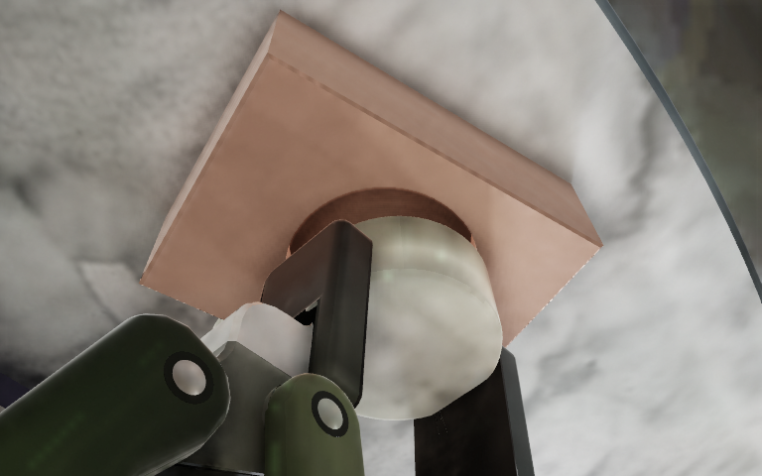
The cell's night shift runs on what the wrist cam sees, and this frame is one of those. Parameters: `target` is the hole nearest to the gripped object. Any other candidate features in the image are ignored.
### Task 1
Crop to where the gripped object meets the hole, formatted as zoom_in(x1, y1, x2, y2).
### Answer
zoom_in(190, 90, 570, 470)
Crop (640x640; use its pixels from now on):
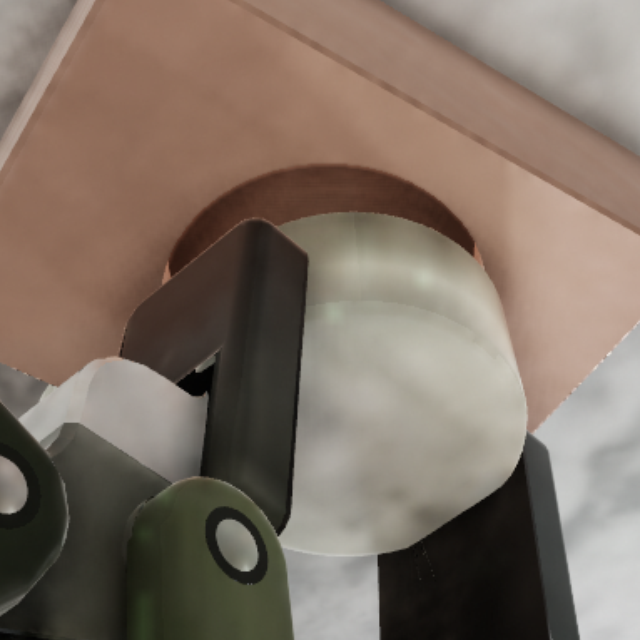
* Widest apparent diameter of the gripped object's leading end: 317 px
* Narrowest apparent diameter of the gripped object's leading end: 245 px

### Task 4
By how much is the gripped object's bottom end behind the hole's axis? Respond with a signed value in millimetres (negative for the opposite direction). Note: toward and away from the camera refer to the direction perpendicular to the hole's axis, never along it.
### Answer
4.4

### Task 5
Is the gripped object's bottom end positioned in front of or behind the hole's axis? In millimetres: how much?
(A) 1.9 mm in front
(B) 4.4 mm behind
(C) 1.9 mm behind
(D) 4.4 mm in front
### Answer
B
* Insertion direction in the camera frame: [-0.04, -0.55, 0.83]

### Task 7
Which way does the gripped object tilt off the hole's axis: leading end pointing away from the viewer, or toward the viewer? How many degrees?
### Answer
Toward, 1.1 deg
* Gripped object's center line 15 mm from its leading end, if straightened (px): [354, 432]
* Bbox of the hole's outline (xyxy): [161, 164, 486, 426]
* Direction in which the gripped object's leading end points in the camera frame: [-0.04, -0.57, 0.82]
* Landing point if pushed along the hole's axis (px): [345, 333]
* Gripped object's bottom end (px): [346, 344]
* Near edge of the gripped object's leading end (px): [337, 211]
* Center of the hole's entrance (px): [324, 305]
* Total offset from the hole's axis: 4.9 mm
